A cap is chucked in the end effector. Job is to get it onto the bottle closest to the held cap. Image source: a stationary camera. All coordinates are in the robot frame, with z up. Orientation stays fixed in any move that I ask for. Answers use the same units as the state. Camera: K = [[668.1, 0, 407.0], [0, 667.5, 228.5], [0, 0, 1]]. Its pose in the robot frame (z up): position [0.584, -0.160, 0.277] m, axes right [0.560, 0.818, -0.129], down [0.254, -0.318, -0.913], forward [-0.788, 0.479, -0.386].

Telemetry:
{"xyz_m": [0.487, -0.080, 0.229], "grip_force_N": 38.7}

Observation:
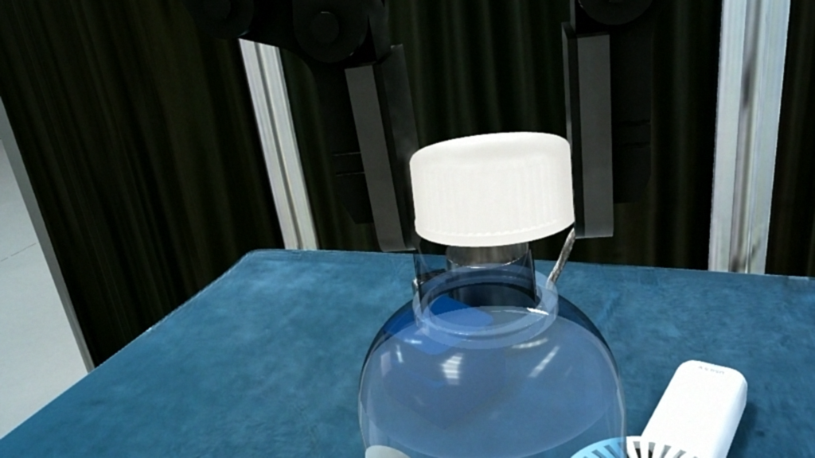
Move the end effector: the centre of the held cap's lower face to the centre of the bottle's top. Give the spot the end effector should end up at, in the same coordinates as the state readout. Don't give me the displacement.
[0.481, -0.080, 0.210]
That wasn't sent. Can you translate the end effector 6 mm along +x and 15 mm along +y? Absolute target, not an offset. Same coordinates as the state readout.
[0.493, -0.065, 0.229]
